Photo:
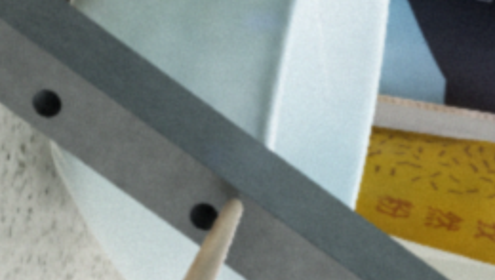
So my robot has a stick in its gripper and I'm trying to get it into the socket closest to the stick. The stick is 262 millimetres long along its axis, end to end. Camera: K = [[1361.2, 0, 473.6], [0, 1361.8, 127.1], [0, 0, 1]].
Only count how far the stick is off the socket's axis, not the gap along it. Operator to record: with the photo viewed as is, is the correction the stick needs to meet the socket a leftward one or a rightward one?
Leftward
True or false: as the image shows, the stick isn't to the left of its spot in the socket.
True
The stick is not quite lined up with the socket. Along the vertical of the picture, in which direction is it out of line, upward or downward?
Upward
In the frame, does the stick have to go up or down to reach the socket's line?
It has to go down in the frame.
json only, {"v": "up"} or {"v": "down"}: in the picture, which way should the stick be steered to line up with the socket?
{"v": "down"}
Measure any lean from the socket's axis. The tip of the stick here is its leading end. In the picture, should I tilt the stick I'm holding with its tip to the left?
No
